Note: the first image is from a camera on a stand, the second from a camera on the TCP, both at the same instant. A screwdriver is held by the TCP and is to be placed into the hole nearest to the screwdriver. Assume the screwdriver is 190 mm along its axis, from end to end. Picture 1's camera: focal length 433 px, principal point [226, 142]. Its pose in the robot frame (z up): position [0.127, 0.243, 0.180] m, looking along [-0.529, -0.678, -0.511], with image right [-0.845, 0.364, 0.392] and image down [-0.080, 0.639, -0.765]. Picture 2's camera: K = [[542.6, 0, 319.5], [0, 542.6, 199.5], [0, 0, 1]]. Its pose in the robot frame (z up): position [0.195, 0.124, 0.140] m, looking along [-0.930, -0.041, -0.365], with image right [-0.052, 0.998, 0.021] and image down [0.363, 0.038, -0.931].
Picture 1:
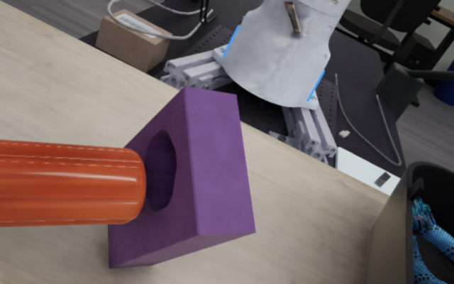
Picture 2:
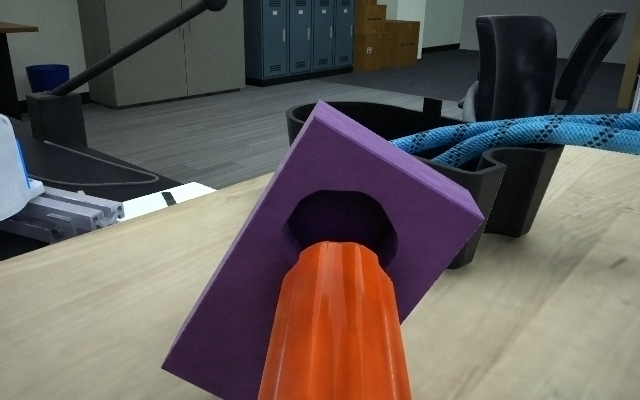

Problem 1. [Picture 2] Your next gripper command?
Shift the screwdriver 0.0086 m closer to the camera. Then guide it straight in.
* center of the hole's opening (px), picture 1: [158, 170]
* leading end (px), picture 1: [136, 186]
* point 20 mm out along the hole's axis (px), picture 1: [108, 168]
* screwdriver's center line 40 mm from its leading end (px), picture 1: [26, 183]
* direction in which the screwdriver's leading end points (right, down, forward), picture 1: [0.84, 0.08, 0.54]
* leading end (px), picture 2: [337, 281]
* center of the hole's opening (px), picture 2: [338, 242]
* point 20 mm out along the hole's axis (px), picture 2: [337, 278]
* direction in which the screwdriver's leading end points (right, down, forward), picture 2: [0.04, -0.36, 0.93]
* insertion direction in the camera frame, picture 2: [0.05, -0.36, 0.93]
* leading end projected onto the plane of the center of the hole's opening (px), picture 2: [338, 269]
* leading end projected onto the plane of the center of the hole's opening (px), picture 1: [152, 186]
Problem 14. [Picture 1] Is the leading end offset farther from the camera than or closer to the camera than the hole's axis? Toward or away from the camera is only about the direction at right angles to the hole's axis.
farther
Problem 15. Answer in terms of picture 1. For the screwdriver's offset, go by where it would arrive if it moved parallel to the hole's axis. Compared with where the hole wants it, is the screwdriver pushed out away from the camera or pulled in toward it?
Pushed out
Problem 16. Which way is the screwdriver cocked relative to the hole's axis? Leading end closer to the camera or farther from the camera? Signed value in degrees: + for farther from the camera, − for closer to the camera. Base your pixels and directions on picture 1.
1
